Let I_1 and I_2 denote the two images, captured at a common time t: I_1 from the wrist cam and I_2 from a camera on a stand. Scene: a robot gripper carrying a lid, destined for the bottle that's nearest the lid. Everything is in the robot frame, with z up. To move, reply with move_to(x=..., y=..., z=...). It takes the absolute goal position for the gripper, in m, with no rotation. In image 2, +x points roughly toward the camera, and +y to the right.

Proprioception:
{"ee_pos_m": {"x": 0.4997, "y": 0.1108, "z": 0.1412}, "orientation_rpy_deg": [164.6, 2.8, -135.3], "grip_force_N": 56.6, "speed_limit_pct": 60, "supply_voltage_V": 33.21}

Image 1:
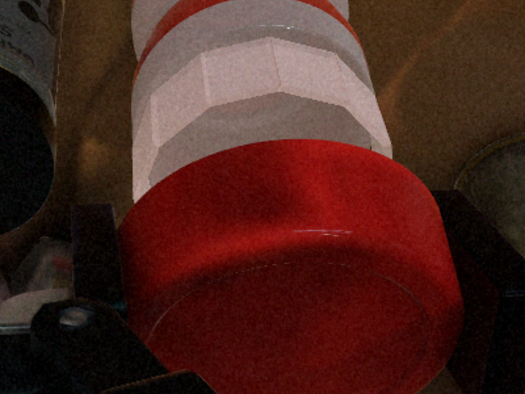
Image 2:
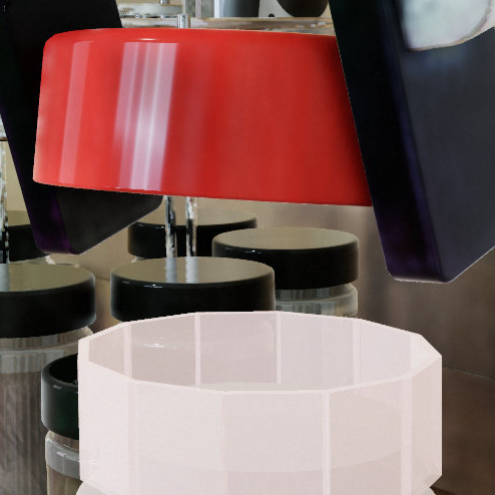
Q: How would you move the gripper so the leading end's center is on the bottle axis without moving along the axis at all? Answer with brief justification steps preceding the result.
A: Now at {"x": 0.4997, "y": 0.1108, "z": 0.1412}
Move by {"x": -0.0035, "y": 0.0018, "z": 0.0000}
x: 0.4997 - 0.0035 = 0.4962
y: 0.1108 + 0.0018 = 0.1126
z: 0.1412 + 0.0000 = 0.1412
Answer: move_to(x=0.4962, y=0.1126, z=0.1412)
